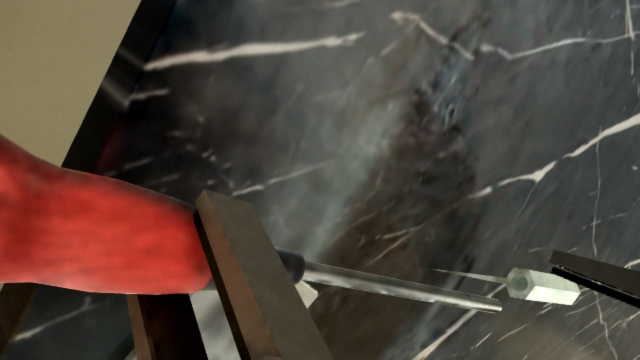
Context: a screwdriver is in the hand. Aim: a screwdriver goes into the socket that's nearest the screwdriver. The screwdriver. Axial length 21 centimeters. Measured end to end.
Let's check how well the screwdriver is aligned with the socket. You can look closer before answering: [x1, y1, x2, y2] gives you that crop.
[450, 260, 550, 360]
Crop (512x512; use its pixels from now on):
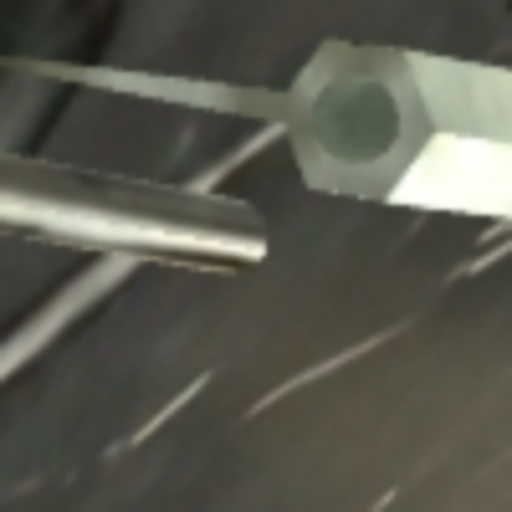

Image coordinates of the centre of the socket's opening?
[354, 119]

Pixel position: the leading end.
[239, 237]

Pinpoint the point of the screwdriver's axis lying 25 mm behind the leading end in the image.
[35, 199]

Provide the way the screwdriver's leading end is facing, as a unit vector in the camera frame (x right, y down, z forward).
[0.74, 0.24, 0.63]

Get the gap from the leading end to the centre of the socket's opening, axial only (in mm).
11 mm

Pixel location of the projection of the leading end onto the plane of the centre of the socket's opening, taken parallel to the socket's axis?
[317, 245]

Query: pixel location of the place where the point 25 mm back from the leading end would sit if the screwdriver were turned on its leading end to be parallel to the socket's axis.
[47, 218]

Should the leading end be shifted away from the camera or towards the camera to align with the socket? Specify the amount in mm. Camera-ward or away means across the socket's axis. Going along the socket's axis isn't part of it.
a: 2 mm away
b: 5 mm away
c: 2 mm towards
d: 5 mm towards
c

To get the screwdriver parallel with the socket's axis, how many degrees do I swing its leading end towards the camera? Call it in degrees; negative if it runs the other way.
-3

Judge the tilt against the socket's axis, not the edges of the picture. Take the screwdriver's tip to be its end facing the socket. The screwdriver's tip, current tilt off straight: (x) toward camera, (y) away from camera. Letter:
x

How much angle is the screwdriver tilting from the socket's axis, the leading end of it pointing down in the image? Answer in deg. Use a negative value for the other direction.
+3

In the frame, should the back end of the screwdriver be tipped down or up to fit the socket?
down
